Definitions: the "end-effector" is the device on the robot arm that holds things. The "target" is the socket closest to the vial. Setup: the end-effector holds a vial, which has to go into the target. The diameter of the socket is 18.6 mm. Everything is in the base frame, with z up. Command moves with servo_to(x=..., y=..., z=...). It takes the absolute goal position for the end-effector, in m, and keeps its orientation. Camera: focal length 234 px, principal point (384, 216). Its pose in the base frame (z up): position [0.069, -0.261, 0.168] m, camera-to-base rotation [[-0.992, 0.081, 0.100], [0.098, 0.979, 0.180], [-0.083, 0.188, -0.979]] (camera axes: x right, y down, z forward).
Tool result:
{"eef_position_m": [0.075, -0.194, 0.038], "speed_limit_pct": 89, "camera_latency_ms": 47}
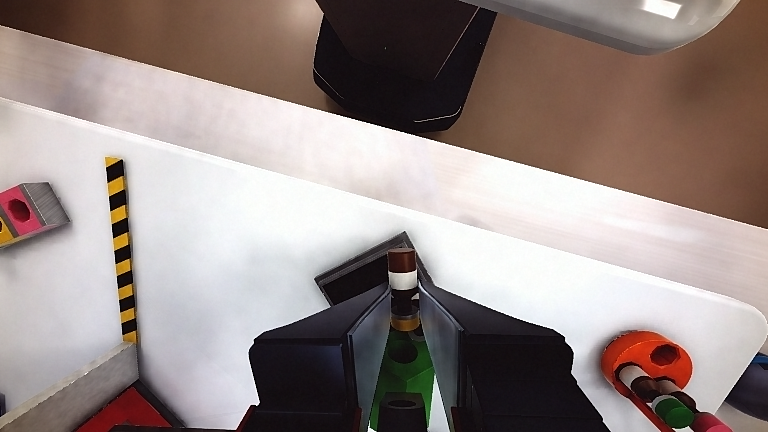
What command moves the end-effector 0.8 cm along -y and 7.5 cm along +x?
servo_to(x=0.150, y=-0.202, z=0.038)
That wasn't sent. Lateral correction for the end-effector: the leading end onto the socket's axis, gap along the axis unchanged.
servo_to(x=0.075, y=-0.194, z=0.034)
